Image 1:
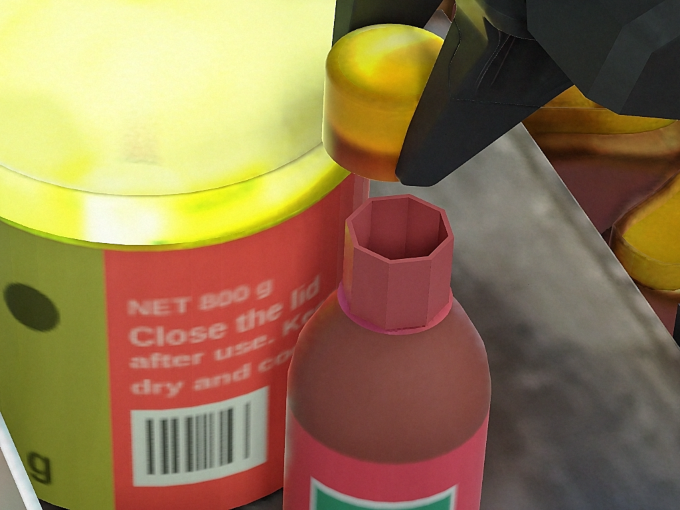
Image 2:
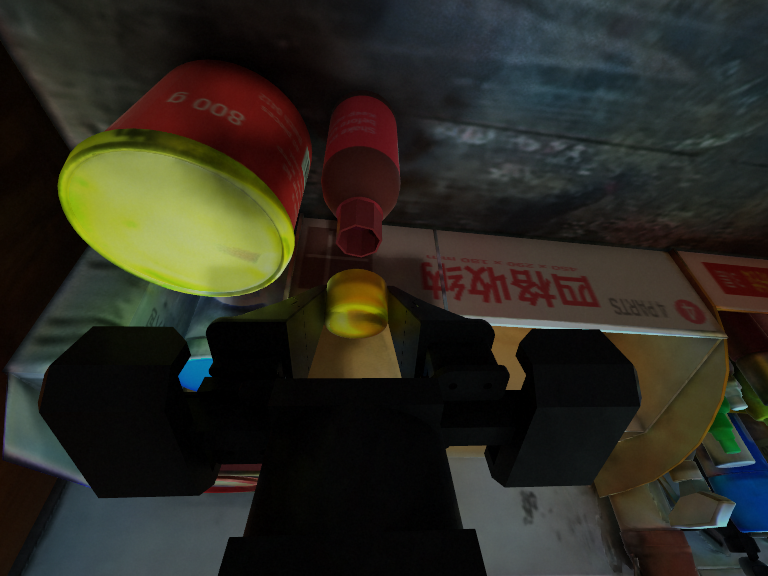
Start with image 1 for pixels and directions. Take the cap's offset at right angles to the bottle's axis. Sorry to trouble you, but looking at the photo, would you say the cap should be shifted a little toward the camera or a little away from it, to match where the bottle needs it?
away
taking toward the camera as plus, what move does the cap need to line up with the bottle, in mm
-2.5 mm
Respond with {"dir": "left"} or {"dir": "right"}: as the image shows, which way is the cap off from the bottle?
{"dir": "left"}
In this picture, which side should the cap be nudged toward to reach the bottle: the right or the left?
It should be nudged toward the right.
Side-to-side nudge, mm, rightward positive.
4.3 mm
